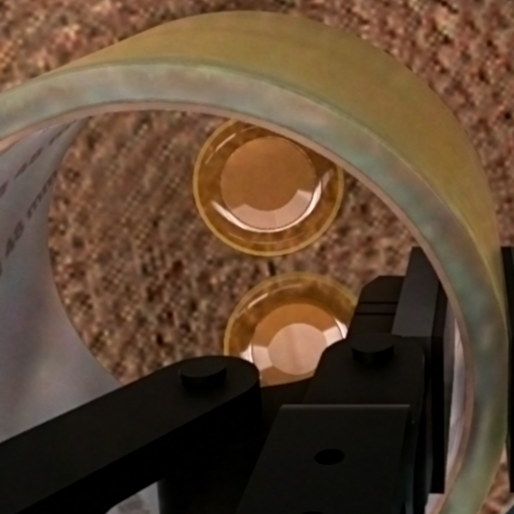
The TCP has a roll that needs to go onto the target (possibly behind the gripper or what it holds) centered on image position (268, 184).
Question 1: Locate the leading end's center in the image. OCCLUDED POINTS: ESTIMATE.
(259, 251)

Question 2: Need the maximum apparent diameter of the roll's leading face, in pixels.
488 px

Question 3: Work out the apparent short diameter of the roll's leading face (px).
447 px

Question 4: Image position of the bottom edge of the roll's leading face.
(271, 463)

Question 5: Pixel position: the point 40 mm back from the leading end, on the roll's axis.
(202, 348)

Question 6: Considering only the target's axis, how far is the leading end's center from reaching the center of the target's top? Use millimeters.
Can't tell exactly from nearly end-on: probably 5 to 26 mm. A side view would help.

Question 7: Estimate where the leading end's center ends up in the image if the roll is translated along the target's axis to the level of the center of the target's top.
(266, 238)

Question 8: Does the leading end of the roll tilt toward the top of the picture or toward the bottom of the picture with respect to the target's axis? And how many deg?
up, 12 degrees

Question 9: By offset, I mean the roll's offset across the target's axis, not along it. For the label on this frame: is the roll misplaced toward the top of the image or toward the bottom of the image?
Bottom

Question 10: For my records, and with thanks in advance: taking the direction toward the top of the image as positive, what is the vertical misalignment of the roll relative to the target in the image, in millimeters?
-11.0 mm
